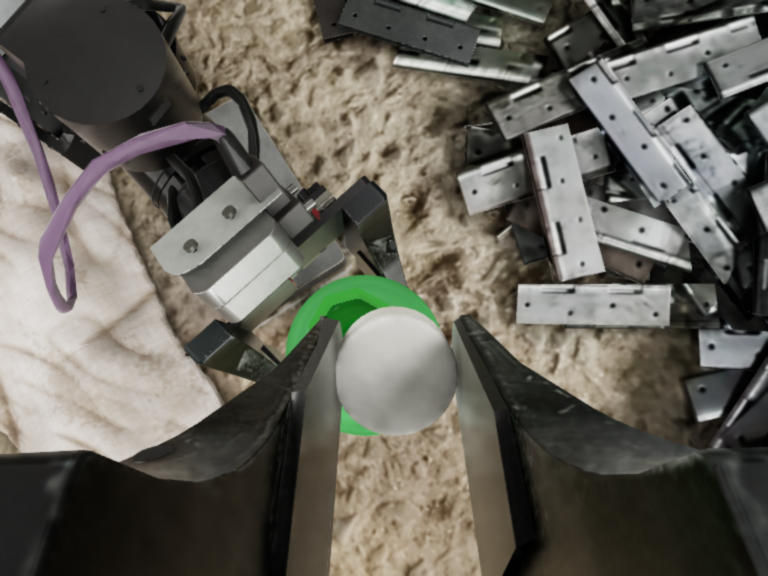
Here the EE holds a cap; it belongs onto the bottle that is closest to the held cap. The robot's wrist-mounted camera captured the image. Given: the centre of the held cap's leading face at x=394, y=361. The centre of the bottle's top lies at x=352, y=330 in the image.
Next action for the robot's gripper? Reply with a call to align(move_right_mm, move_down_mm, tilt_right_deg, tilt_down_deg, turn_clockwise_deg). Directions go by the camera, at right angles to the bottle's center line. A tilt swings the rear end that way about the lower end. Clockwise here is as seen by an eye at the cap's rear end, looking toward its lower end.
align(-11.6, -8.9, -1, -16, 0)

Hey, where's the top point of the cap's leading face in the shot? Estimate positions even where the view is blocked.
x=394, y=305

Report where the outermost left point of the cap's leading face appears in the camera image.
x=337, y=362

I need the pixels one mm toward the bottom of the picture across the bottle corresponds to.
3.6

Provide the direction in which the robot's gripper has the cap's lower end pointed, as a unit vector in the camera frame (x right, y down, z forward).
[-0.01, -0.10, 0.99]

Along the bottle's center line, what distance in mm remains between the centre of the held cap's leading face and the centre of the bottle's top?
Can't tell exactly when looking along the axis: roughly 3 to 20 mm. A side view would help.

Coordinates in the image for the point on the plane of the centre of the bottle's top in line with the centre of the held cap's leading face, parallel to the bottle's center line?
x=393, y=362

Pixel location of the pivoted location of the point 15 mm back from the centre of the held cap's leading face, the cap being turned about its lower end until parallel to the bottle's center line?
x=394, y=358
